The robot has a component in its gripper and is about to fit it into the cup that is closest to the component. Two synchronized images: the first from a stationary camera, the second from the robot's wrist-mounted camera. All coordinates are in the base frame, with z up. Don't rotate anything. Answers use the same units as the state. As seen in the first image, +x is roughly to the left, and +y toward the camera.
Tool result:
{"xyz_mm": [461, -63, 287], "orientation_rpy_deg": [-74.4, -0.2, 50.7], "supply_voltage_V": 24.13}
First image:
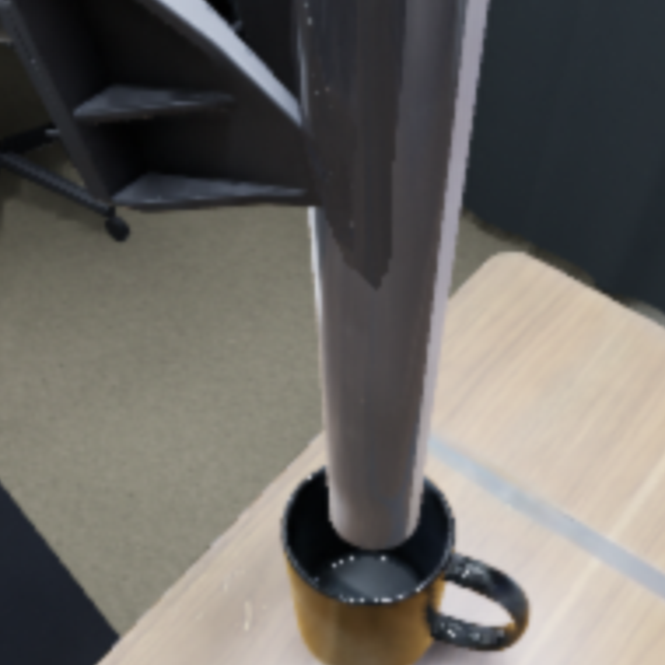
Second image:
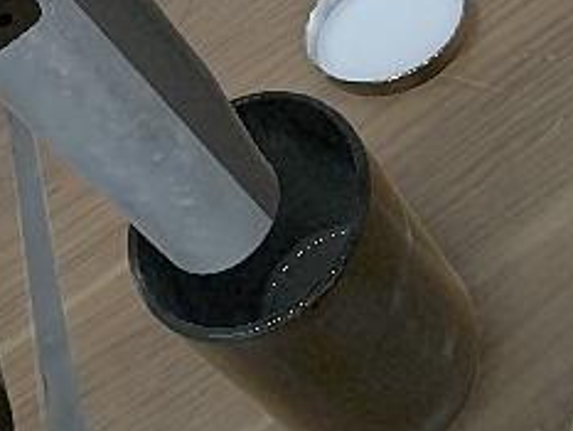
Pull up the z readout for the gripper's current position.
287
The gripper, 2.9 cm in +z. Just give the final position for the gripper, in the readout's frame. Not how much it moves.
[461, -63, 316]
